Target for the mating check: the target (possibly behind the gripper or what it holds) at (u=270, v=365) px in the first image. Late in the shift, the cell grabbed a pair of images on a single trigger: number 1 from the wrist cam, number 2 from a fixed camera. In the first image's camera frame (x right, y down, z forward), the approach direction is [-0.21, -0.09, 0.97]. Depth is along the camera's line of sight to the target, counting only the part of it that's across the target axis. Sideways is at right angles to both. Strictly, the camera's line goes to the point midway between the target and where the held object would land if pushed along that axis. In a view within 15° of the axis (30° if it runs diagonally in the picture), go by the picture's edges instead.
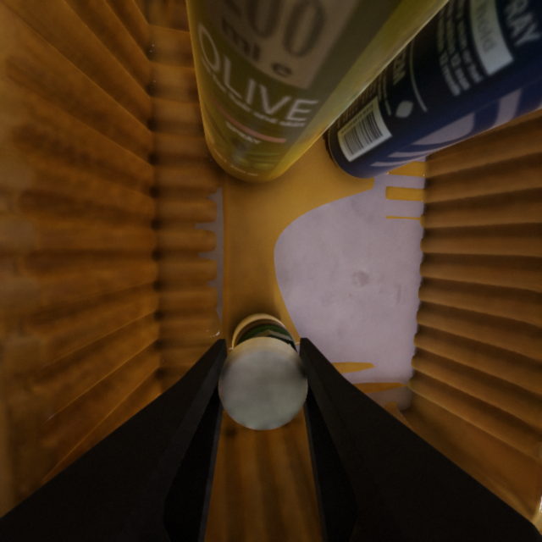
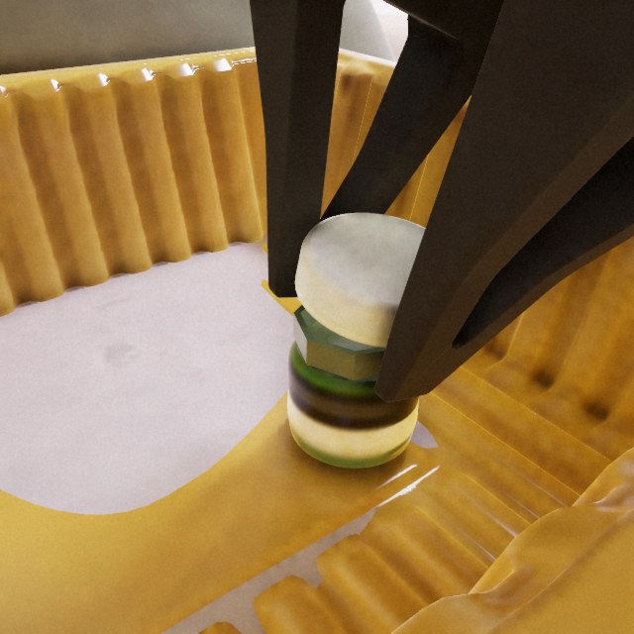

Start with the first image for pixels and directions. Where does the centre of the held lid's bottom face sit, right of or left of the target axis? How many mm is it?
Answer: left, 4 mm

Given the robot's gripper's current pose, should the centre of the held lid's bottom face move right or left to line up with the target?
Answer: right

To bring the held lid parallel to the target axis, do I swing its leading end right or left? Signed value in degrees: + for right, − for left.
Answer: -11

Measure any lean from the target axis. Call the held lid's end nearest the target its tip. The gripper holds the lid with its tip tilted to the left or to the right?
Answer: The tip is tilted to the right.
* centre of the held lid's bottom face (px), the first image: (263, 376)
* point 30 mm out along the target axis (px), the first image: (291, 410)
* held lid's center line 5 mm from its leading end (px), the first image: (263, 383)
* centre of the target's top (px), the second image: (358, 316)
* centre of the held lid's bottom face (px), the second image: (376, 292)
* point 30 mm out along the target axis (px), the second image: (365, 180)
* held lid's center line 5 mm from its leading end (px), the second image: (381, 272)
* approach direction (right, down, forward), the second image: [-0.01, 0.84, 0.54]
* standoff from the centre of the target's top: 8 mm
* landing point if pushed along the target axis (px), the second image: (373, 325)
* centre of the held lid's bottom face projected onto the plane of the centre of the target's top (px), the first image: (260, 367)
